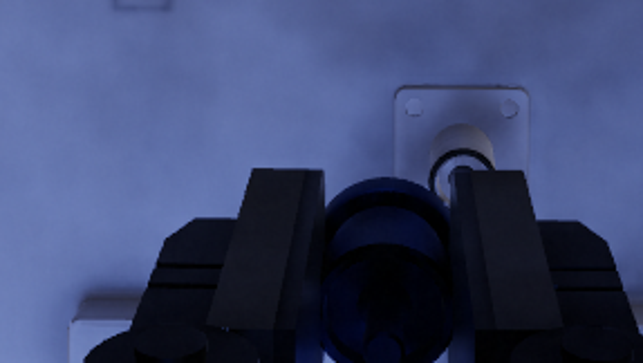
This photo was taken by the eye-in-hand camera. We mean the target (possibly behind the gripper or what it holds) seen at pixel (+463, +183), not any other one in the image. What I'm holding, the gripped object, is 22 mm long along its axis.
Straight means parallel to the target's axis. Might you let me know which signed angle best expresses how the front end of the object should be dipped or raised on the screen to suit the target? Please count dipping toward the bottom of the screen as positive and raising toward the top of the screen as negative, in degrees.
+8.4°
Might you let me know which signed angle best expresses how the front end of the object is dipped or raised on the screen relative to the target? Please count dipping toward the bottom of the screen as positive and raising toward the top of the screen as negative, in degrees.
-8.4°
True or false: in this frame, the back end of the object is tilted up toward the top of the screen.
False
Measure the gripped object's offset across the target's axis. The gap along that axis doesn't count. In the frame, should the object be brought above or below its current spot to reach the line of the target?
Below
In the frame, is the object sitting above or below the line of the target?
Above
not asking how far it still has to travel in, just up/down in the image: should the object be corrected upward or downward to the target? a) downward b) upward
a
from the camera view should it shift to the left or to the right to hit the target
to the right
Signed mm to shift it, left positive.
-8.2 mm
